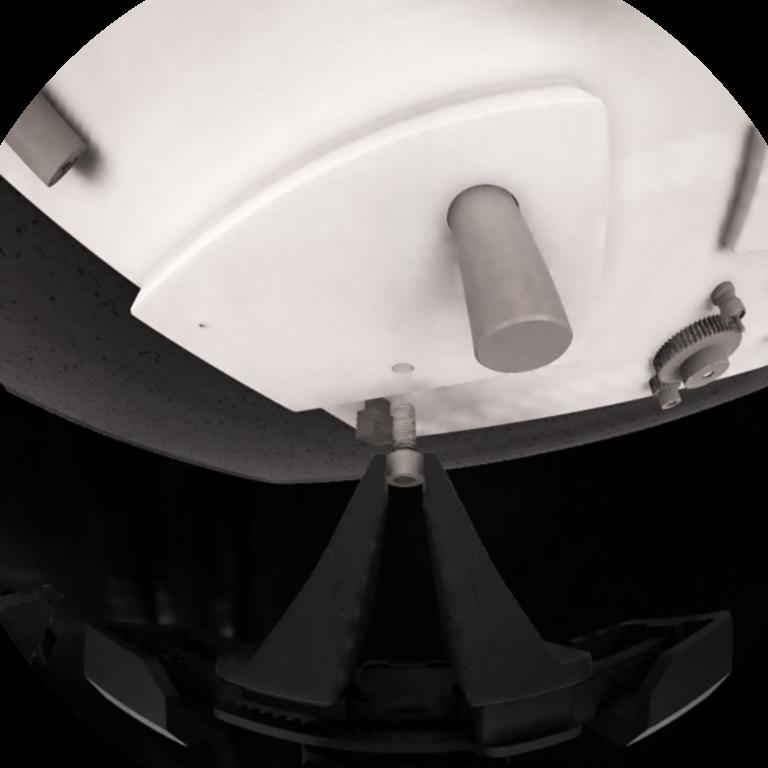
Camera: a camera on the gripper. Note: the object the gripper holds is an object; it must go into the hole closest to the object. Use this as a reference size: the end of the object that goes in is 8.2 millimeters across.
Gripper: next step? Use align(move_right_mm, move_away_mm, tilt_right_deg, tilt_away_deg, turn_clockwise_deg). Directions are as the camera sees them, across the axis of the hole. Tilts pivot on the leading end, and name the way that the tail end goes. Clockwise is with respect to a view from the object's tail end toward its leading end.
align(-0.2, 2.2, 0, 13, 0)

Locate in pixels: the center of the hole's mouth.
(403, 369)

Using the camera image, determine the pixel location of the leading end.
(404, 408)

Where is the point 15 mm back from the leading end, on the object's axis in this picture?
(404, 444)

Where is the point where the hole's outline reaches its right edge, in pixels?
(414, 368)

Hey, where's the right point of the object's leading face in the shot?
(415, 408)

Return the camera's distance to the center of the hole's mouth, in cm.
12.5 cm

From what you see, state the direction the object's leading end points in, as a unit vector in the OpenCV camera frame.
[0.02, -0.77, 0.64]

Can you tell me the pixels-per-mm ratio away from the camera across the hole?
1.2

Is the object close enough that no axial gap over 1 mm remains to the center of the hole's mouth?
no

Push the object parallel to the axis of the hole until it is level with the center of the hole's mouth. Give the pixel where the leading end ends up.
(403, 366)
